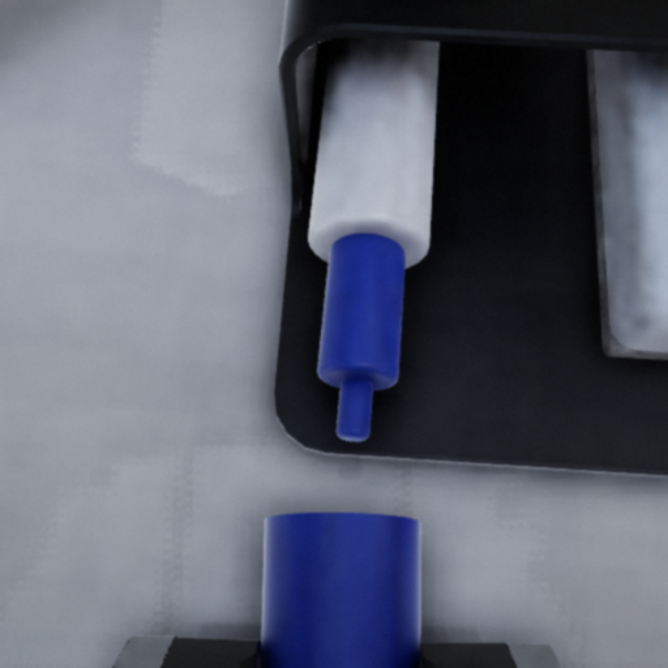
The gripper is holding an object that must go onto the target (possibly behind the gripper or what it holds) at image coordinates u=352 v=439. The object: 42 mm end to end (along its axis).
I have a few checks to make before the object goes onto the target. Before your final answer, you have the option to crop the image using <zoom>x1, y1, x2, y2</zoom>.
<zoom>190, 338, 520, 668</zoom>
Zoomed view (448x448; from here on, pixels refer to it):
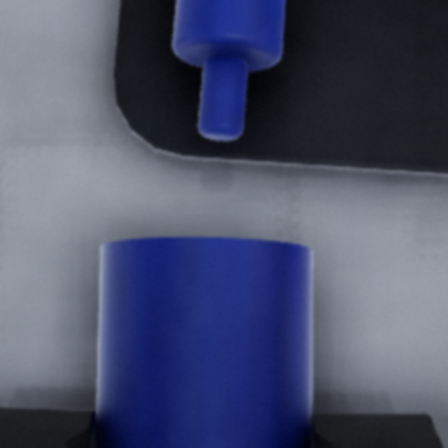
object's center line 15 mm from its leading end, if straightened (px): (194, 430)
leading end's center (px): (206, 249)
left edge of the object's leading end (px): (100, 247)
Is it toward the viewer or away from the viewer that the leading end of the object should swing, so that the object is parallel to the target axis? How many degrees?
toward, 1 degree
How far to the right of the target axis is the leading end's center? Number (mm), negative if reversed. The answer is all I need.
-0.6
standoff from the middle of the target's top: 10.9 mm
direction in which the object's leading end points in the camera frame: [0.02, -0.94, 0.35]
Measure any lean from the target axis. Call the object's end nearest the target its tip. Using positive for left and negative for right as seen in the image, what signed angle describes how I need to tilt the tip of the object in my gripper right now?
-3°
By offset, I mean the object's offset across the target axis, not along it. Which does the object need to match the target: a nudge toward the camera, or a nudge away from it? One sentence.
It needs a nudge away from the camera.
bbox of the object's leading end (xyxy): [101, 236, 312, 260]
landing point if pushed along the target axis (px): (214, 130)
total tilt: 3 degrees
